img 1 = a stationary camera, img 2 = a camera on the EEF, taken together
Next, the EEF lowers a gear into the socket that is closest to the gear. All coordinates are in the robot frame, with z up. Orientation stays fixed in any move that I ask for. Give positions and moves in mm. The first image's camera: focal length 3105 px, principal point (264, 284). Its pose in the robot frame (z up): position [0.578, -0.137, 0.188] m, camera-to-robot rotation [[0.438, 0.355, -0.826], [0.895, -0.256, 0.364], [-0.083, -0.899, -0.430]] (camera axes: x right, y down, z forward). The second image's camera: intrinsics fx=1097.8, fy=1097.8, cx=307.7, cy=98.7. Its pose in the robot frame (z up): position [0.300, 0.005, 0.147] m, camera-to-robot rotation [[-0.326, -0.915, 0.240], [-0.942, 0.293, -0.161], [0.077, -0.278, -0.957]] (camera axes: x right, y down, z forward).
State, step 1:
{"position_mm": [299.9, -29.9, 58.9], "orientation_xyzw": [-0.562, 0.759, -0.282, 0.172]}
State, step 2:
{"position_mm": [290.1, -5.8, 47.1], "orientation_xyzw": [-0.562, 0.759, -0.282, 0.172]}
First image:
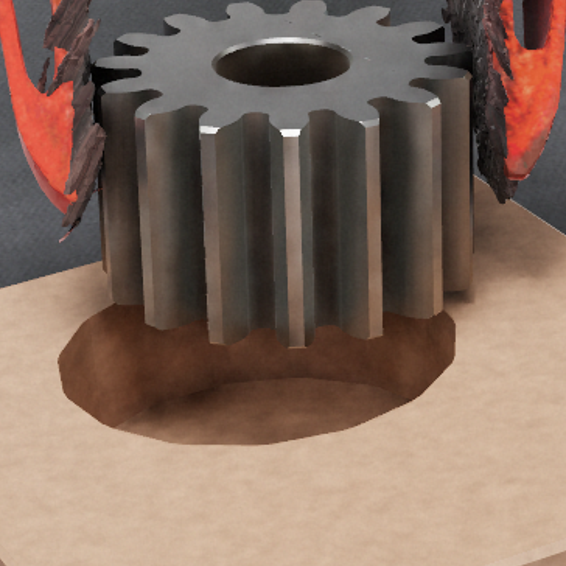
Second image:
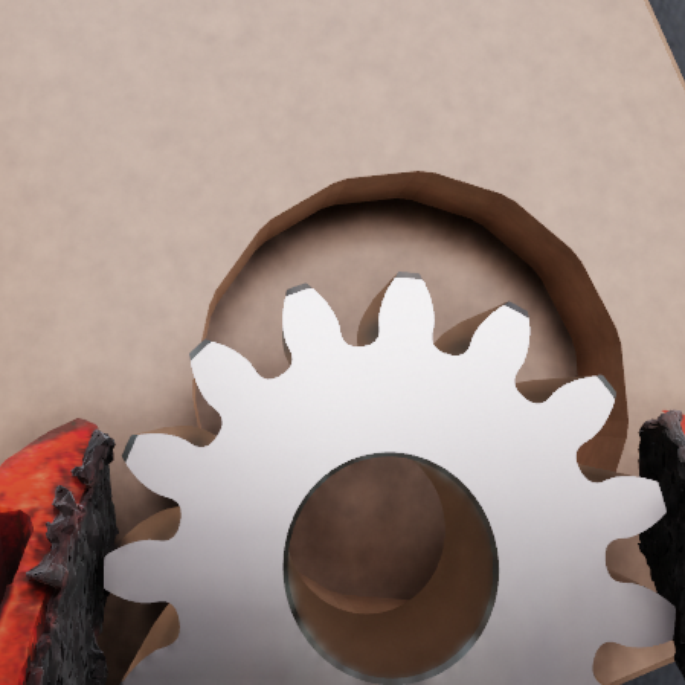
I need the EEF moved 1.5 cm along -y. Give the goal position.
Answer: [290.1, -20.8, 47.1]
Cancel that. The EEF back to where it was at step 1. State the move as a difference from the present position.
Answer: [9.8, -24.1, 11.8]
